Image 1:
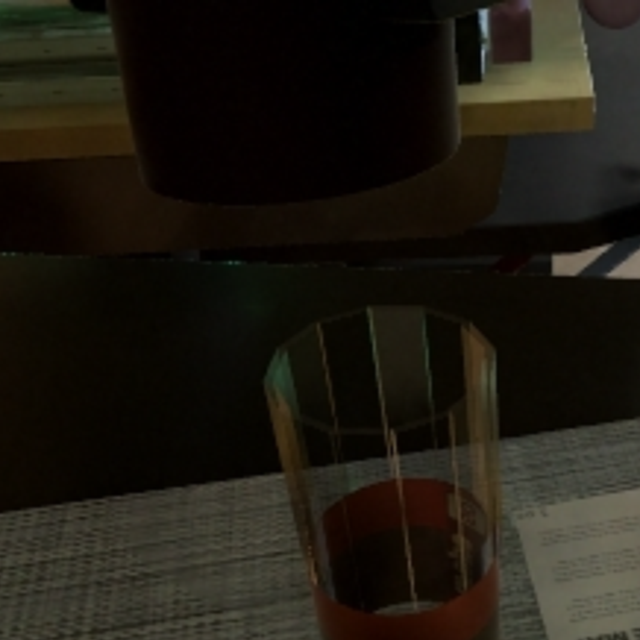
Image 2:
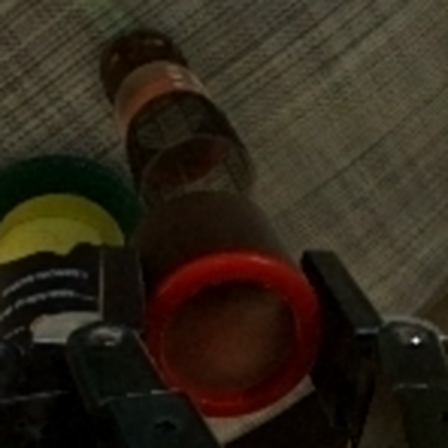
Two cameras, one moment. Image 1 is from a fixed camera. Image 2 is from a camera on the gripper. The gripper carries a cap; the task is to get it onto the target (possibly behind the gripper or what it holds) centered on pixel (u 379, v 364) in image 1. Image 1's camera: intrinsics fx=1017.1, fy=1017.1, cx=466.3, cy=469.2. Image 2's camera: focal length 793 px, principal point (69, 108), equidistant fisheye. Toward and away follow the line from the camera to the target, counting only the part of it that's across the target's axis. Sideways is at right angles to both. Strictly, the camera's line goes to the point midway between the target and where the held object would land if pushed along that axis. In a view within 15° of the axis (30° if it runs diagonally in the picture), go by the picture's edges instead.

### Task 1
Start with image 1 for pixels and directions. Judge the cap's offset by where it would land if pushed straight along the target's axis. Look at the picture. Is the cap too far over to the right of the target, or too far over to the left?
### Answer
left
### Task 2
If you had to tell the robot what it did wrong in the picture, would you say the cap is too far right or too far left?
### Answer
I'd say it's too far left.
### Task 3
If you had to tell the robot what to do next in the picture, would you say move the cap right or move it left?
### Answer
I'd say move it right.
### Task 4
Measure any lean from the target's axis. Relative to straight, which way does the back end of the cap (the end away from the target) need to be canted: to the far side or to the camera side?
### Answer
Camera side
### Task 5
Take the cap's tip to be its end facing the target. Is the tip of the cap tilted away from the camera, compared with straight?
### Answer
No
